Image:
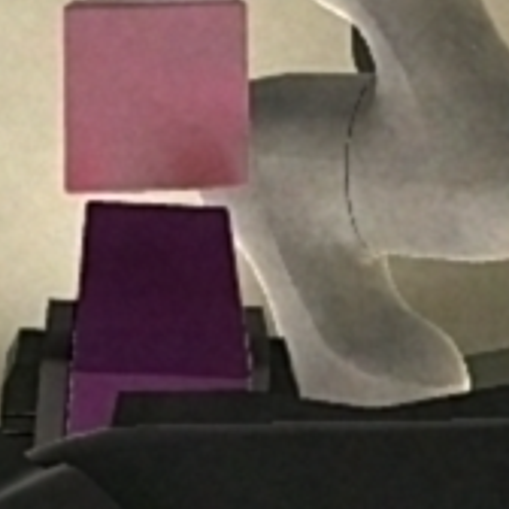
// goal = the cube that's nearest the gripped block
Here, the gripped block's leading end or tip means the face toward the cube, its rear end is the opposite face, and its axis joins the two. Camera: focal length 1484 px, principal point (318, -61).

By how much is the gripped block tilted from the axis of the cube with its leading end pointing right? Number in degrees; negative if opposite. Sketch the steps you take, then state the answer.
Leading end at (159, 278)
20 mm back along its center line: (151, 368)
If it were straight, that would be at (162, 383)
The difference has a component of 10.6 px left
At about 5.2 px/mm, that's 10.6 / 5.2 = 2.0 mm
Its rear end leans asin(2.0 / 20) = 6° that way, so its leading end points right
Answer: 6

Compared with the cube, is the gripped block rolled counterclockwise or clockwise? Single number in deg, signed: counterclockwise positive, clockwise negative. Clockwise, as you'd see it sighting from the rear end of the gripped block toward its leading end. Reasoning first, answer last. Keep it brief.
Across its leading end, its midline runs from (78, 275) to (240, 281)
Matched to the cube, that would run from (78, 274) to (240, 282)
So it's rolled about 1° clockwise
Answer: -1

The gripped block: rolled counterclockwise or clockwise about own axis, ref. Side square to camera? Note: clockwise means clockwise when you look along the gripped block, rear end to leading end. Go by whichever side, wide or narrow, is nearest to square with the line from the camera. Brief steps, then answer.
Across its leading end, its midline runs from (78, 275) to (240, 281)
Square to the camera, that would run from (78, 272) to (240, 284)
So it's rolled about 4° clockwise
Answer: clockwise

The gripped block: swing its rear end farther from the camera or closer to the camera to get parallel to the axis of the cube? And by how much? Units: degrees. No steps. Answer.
closer, 18°

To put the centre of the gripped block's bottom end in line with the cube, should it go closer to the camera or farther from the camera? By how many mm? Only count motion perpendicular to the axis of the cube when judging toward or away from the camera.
Hard to tell from this view: probably between 2.0 mm closer and 14.0 mm farther. I'd look again from closer, or from another side.

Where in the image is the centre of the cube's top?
(156, 178)

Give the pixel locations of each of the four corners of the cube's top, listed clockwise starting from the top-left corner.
(71, 168), (238, 162), (251, 189), (61, 197)

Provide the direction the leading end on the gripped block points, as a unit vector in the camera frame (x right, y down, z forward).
[0.11, -0.95, -0.30]

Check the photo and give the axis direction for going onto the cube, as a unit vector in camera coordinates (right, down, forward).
[-0.02, -1.00, 0.01]

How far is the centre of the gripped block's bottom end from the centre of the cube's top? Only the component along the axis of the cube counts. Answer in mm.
19.1 mm

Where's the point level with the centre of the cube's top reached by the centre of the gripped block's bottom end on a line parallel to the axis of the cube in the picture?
(157, 178)

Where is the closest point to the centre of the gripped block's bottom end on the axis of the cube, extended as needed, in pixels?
(158, 278)
